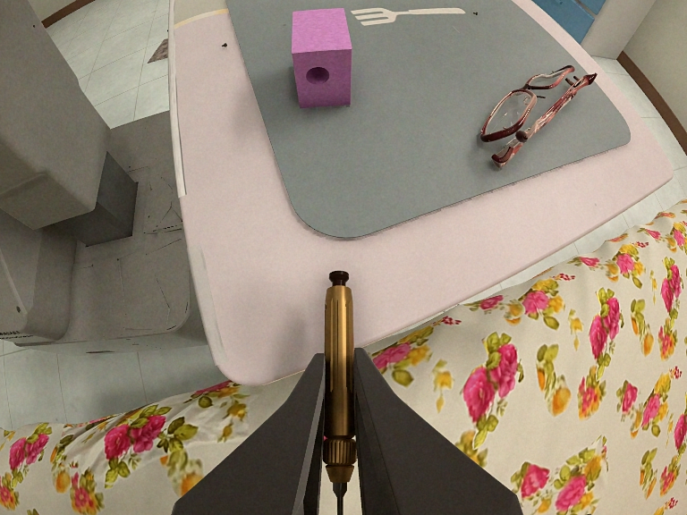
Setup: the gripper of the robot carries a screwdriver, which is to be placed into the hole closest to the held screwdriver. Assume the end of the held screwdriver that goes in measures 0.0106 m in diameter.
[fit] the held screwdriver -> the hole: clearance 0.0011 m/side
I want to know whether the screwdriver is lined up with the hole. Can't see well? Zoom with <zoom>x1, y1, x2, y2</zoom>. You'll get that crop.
<zoom>120, 0, 500, 380</zoom>
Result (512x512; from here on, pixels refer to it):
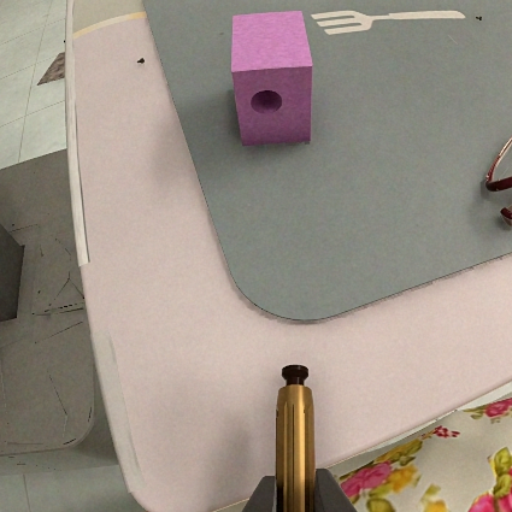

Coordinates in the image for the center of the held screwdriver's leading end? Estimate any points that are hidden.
(295, 369)

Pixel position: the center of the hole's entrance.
(266, 102)

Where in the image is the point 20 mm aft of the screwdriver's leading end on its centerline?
(295, 435)

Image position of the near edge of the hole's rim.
(265, 90)

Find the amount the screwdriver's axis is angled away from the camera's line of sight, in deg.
63

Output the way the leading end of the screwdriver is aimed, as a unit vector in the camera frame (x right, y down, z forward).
[-0.01, -0.87, 0.50]

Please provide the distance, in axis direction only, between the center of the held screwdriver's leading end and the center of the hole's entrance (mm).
110.3

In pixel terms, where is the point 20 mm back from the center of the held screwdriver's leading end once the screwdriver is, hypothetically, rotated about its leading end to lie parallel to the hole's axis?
(301, 437)

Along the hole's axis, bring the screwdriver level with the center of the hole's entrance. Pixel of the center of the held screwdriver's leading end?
(273, 111)

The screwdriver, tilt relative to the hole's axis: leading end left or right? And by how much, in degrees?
5° right

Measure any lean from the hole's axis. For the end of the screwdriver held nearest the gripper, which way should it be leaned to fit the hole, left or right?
right

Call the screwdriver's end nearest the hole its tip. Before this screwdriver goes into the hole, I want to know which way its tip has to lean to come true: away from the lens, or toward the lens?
Toward the lens

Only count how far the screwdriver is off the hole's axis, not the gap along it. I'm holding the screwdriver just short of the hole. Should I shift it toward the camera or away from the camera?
I should shift it toward the camera.

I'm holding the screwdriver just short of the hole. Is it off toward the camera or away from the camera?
It's off away from the camera.
